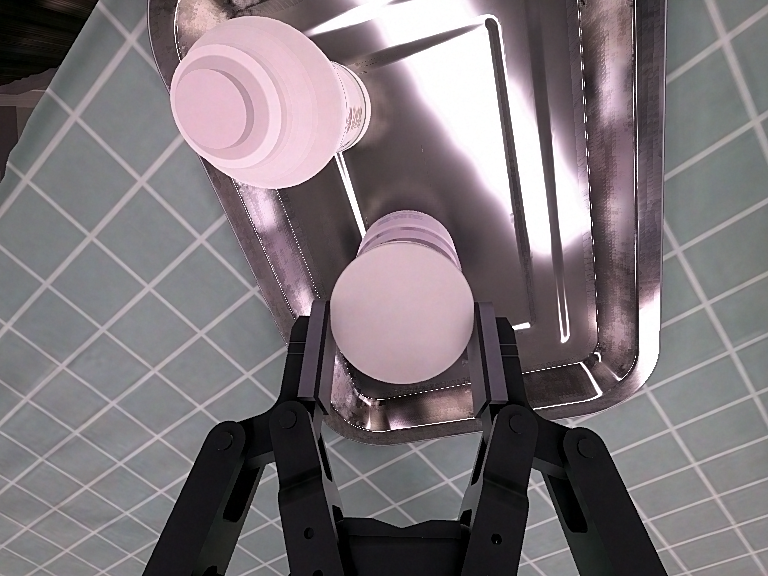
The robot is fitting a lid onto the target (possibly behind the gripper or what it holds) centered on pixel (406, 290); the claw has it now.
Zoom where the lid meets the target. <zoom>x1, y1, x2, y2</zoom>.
<zoom>280, 180, 500, 400</zoom>
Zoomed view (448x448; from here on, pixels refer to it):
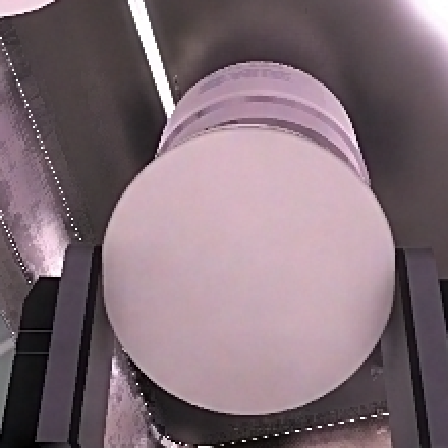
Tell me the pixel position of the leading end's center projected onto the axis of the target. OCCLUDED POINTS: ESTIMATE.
(257, 245)
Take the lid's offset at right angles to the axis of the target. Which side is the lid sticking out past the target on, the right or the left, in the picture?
left
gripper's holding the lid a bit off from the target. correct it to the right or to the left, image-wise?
to the right
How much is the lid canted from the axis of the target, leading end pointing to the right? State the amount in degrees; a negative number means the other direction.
-0.7
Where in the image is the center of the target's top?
(257, 225)
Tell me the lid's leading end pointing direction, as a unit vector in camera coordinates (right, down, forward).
[0.04, -0.17, 0.99]
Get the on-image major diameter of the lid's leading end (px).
275
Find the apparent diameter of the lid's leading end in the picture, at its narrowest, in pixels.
267
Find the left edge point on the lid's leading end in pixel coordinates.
(110, 258)
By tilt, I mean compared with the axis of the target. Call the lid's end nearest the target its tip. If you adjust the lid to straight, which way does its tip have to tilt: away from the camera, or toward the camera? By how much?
Toward the camera, 15.9 degrees
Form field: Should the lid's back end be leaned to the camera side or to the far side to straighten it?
The back end should be leaned 15.9° to the far side.
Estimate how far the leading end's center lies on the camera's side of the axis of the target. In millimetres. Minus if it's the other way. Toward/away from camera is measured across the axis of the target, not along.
-4
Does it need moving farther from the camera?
No.
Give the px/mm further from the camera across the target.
4.5
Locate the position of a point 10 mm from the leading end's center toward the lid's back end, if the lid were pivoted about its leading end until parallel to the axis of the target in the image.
(246, 288)
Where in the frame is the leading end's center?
(247, 262)
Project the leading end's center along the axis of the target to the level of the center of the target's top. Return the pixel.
(247, 241)
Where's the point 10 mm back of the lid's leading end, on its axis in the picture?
(247, 274)
